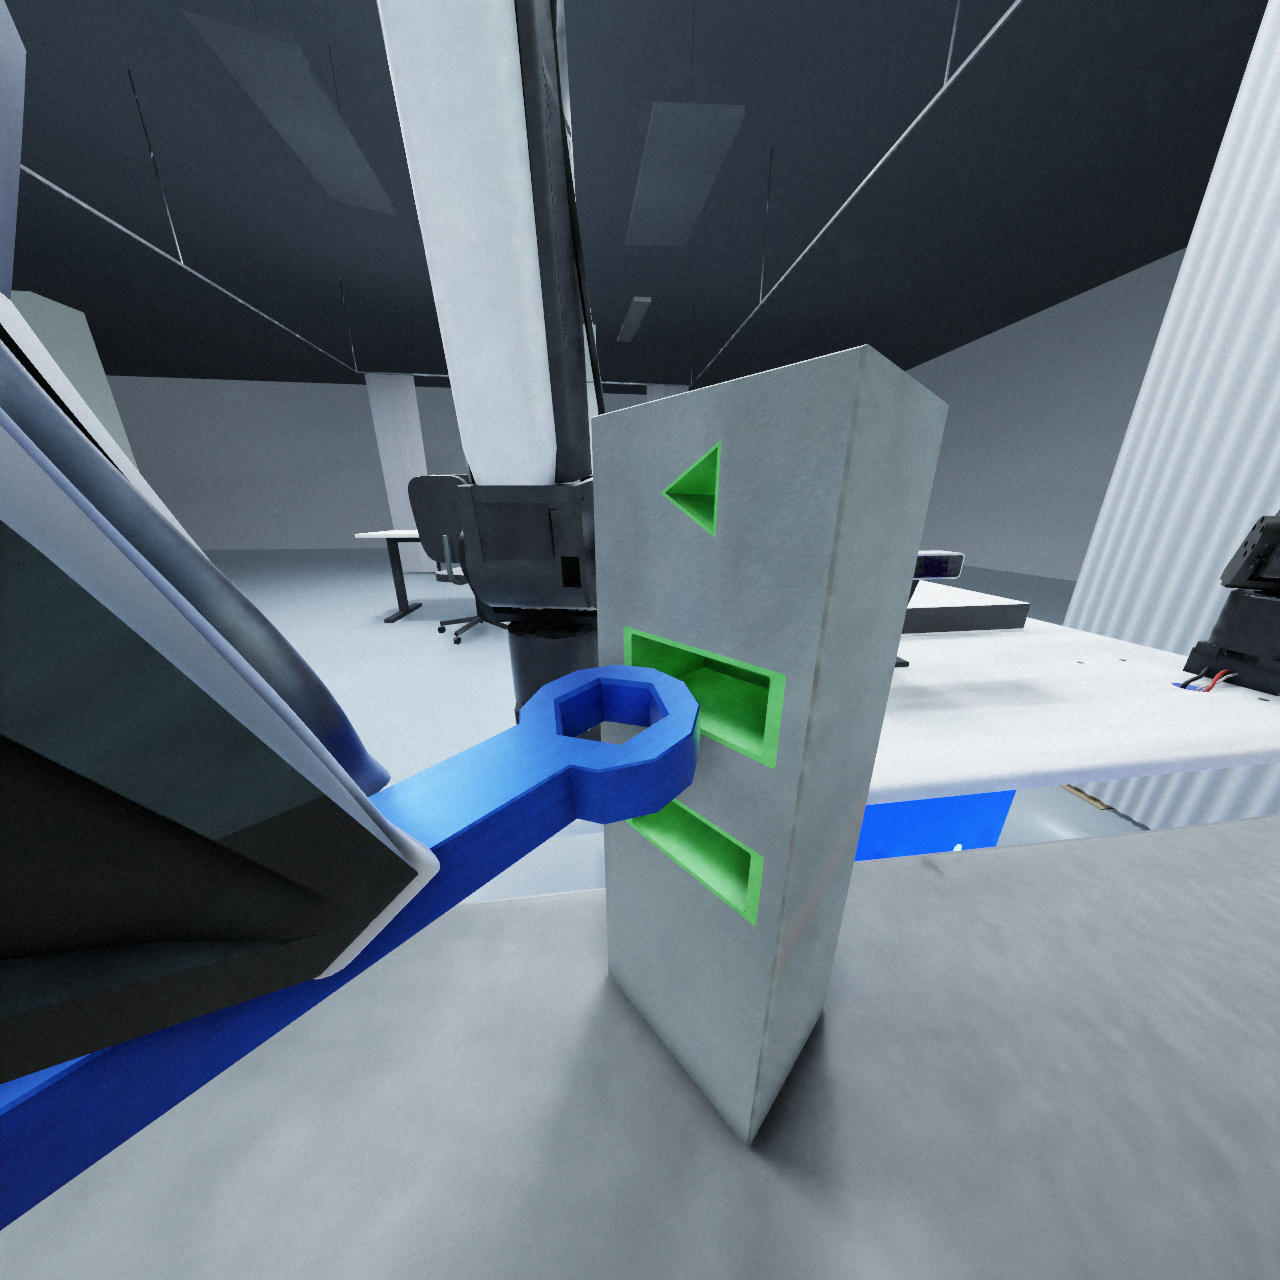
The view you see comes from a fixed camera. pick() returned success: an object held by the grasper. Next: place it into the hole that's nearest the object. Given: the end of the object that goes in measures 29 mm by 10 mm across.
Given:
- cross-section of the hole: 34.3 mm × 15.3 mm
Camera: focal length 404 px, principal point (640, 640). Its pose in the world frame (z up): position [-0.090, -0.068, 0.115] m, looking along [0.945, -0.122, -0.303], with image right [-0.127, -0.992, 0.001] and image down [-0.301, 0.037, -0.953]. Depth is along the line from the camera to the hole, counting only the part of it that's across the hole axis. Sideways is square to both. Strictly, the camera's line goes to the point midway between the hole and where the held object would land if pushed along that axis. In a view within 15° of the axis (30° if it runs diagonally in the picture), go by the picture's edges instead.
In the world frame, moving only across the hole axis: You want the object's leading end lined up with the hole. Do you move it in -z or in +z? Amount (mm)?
+z, 0.2 mm
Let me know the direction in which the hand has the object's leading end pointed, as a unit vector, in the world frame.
[0.58, -0.80, 0.11]
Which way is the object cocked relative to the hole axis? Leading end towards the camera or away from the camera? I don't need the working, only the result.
Towards
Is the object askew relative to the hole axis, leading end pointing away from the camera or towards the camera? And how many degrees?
Towards, 4°
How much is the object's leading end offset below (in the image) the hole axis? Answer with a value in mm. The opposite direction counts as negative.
+0.1
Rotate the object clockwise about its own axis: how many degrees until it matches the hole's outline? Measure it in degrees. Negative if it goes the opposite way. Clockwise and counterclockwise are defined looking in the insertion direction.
-3
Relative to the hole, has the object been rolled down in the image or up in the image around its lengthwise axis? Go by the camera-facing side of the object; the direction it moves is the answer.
Down
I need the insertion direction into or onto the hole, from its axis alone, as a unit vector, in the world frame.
[0.59, -0.81, 0.00]
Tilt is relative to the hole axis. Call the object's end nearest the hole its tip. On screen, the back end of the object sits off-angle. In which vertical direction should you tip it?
Up
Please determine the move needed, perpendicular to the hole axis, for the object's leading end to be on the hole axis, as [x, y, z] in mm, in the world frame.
[-0.1, -0.1, 0.2]
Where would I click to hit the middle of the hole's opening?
(688, 687)
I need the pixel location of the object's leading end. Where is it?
(669, 697)
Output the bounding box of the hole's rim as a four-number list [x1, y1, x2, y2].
[631, 633, 770, 757]
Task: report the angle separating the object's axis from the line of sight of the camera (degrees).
52°
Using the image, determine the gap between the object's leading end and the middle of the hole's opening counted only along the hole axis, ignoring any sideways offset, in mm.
5.7 mm
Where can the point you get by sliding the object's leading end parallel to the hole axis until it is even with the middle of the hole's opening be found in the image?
(688, 688)
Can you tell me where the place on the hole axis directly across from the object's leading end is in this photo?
(669, 696)
